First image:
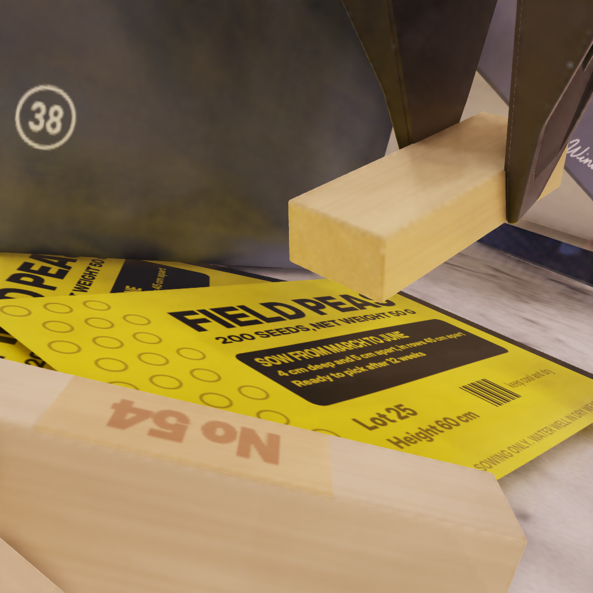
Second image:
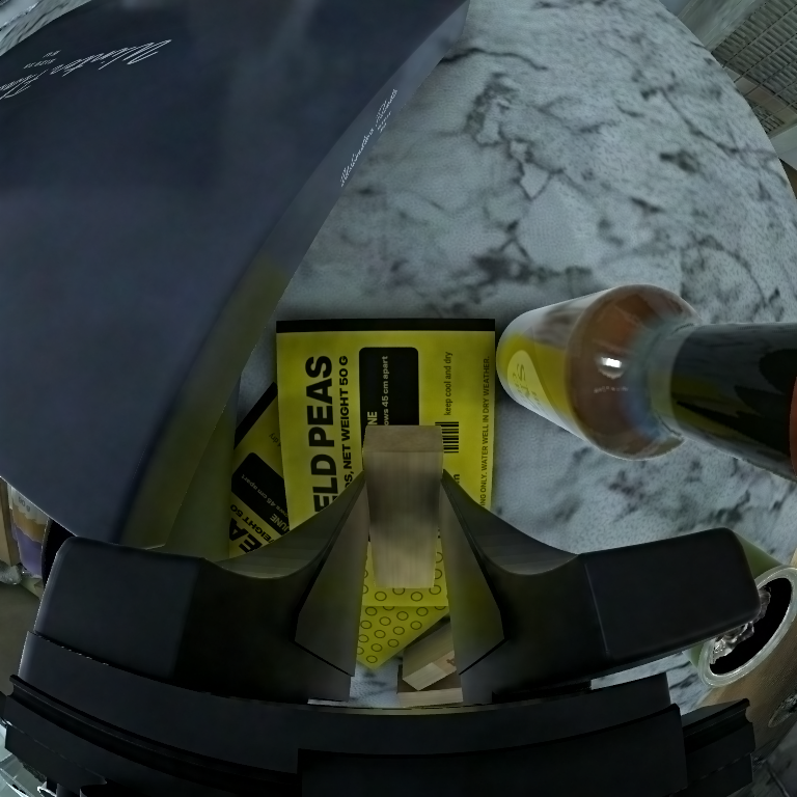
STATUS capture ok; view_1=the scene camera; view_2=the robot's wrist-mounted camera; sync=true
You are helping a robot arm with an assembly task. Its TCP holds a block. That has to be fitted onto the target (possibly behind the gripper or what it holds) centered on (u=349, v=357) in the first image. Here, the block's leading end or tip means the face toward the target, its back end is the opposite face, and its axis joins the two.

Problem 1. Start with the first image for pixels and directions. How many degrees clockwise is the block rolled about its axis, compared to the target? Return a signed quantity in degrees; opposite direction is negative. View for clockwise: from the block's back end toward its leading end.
1

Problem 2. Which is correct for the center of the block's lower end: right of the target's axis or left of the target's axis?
Right

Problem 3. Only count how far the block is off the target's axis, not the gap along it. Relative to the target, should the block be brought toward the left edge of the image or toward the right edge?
It should be brought toward the left edge.

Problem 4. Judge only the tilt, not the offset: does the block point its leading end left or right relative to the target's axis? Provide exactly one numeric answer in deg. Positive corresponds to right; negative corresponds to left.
11

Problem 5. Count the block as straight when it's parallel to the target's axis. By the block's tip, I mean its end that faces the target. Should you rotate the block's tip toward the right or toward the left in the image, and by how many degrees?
Toward the left, 11°

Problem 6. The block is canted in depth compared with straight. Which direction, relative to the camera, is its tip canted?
Away from the camera

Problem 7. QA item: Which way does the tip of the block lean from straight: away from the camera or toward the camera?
The tip leans 20° away from the camera.
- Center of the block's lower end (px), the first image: (436,221)
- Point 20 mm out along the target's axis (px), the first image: (370,283)
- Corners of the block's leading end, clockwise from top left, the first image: (288,261), (475,162), (560,186), (381,305)
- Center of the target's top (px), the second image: (386,483)
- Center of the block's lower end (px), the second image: (404,504)
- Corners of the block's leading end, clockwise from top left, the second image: (366,424), (441,424), (432,562), (376,561)
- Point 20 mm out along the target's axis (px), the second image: (383,499)
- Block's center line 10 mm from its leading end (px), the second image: (403,523)
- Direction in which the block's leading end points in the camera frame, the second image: [0.02, -0.50, 0.87]
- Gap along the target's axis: 39.1 mm
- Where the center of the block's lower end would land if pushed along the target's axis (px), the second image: (405,473)
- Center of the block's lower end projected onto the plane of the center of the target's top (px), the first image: (390,370)

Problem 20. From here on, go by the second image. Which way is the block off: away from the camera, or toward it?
toward
